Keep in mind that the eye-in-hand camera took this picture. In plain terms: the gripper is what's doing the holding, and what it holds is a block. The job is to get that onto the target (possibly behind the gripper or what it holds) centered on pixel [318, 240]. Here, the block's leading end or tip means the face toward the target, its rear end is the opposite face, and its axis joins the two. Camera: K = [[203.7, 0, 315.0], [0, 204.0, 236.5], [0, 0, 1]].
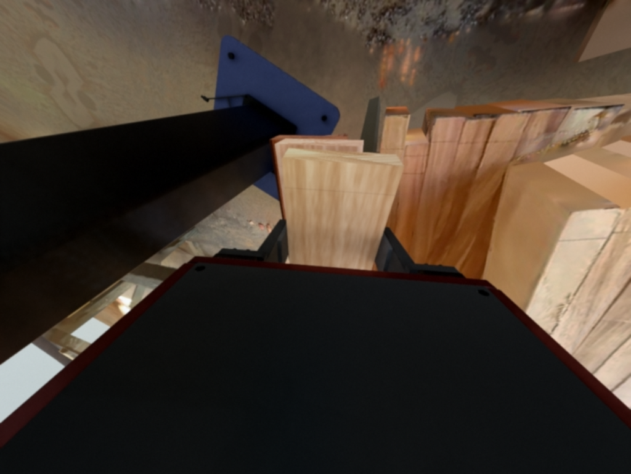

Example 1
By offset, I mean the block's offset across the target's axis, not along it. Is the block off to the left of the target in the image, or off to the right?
It's off to the right.
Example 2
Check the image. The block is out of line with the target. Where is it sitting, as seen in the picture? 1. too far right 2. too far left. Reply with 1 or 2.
1
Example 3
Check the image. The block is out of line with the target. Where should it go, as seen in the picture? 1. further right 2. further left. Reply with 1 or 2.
2
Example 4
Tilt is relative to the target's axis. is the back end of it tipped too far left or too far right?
right
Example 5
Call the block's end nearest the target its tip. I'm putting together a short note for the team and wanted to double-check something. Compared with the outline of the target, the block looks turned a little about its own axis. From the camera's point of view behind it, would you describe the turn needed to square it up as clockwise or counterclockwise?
Counterclockwise
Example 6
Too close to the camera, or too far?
Too close.
